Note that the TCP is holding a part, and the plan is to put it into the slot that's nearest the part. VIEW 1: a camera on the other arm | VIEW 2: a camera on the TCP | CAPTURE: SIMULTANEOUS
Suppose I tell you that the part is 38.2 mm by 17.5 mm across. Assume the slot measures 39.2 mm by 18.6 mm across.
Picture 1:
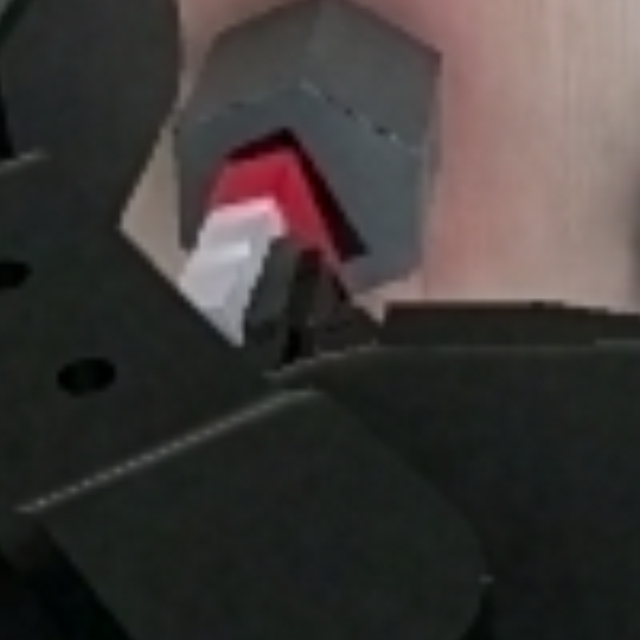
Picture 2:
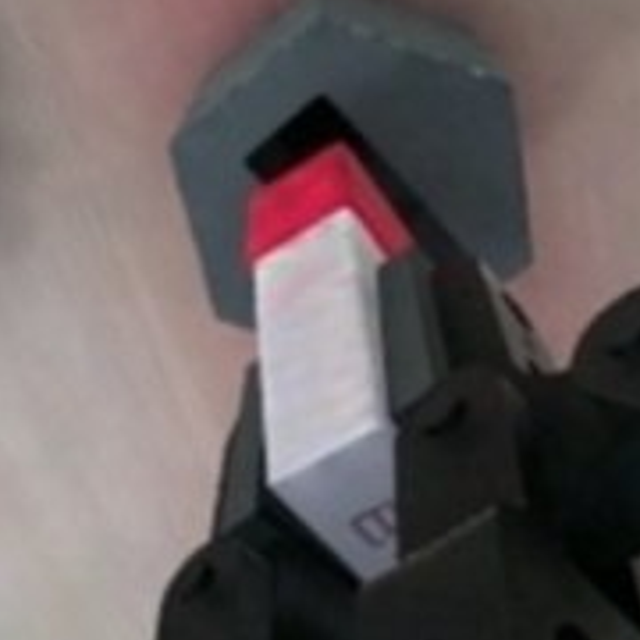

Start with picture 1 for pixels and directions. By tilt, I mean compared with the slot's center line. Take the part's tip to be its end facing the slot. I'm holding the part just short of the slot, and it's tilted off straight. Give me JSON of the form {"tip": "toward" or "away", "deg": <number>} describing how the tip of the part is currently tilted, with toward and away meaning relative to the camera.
{"tip": "away", "deg": 3}
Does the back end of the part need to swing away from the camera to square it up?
Yes
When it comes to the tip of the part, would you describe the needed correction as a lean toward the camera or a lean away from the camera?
Toward
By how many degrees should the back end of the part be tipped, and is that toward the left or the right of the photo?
3°, toward the right.
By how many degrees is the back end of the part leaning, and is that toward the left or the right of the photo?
3°, toward the left.
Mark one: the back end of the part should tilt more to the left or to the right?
right
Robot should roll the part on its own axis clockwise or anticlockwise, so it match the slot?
anticlockwise
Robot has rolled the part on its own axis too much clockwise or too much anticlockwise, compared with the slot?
clockwise
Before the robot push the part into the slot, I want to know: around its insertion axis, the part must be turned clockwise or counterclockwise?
Counterclockwise
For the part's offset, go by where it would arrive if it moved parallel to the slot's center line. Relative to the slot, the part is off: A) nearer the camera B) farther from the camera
A
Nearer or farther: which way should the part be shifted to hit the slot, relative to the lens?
Farther
